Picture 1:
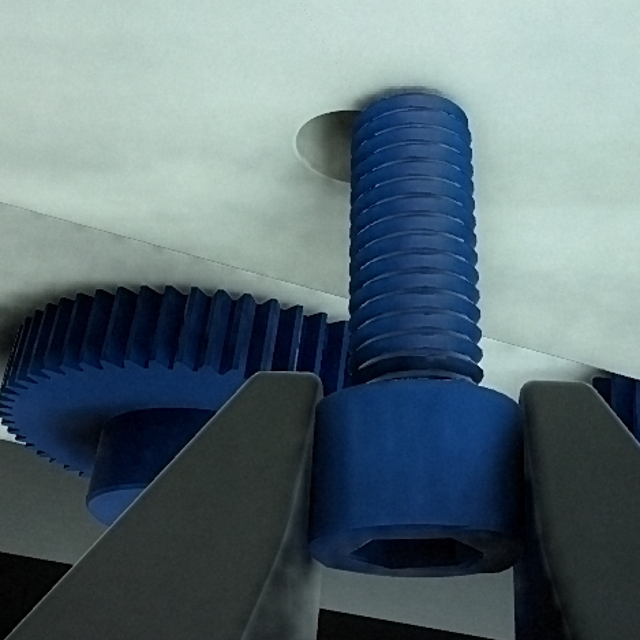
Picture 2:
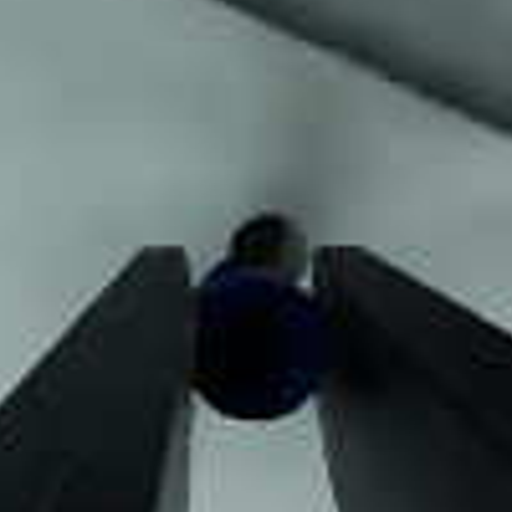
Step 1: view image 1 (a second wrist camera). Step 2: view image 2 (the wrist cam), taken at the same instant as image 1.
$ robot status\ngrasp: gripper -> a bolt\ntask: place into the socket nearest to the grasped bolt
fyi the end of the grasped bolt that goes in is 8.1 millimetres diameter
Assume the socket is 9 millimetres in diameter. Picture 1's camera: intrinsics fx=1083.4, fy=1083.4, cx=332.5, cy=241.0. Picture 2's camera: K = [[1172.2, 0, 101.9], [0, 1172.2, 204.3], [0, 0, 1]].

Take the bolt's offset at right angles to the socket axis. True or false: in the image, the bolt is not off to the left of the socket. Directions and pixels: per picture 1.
True
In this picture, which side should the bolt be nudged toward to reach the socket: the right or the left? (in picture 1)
It should be nudged toward the left.
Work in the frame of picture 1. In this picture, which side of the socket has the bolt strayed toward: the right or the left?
It has strayed toward the right.
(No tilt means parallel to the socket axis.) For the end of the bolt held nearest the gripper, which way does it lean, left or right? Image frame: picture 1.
right
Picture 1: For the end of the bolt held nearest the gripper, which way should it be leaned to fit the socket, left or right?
left
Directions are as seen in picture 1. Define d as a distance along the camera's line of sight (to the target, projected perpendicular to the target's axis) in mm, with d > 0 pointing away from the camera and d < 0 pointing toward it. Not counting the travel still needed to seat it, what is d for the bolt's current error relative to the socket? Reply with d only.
-5
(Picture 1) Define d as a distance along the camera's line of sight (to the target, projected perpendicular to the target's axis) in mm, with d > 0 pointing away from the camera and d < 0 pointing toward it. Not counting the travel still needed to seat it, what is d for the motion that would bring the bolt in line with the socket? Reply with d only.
5
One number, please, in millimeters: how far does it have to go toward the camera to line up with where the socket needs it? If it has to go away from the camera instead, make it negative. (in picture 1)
-5 mm
